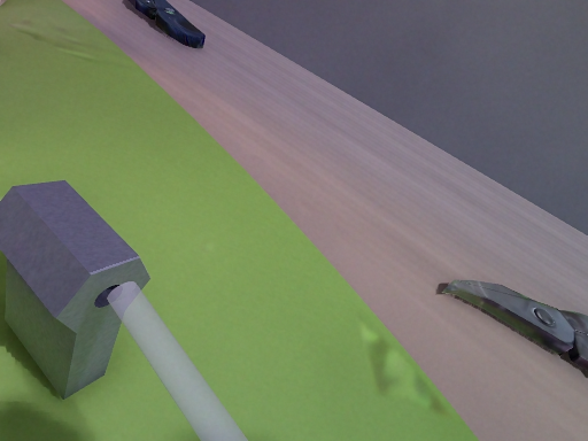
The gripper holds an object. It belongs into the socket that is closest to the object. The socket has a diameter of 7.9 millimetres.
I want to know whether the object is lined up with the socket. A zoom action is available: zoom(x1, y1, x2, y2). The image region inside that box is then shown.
zoom(50, 210, 270, 430)
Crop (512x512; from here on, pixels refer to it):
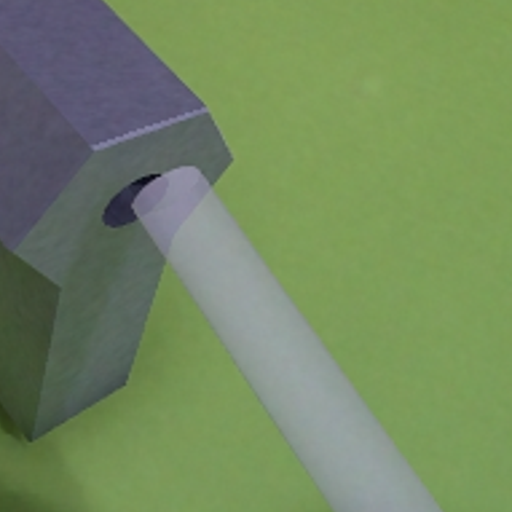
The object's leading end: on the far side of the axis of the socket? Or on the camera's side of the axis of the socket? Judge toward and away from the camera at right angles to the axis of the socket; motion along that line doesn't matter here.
camera's side
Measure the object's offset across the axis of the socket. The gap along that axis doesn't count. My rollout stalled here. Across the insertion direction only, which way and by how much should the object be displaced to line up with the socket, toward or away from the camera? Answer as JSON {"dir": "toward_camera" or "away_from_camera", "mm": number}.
{"dir": "away_from_camera", "mm": 8}
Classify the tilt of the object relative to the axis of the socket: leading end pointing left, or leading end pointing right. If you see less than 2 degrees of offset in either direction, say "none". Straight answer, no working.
right
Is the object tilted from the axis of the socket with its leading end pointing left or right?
right
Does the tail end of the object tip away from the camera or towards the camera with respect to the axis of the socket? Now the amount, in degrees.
away, 3 degrees
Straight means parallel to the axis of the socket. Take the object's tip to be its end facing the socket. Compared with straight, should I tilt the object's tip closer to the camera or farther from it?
Farther from the camera.
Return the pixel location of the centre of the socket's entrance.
[136, 200]
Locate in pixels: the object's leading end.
[166, 190]
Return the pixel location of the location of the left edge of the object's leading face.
[133, 211]
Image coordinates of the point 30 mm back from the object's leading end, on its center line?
[326, 421]
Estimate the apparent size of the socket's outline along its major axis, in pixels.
79 px
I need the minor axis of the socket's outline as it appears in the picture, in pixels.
34 px
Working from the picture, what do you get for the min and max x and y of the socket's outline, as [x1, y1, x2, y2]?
[102, 173, 168, 226]
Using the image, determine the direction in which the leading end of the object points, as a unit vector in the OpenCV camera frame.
[-0.67, -0.68, 0.31]
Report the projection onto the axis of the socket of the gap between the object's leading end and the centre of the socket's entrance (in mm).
6 mm
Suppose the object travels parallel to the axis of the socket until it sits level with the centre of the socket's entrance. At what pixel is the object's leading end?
[135, 155]
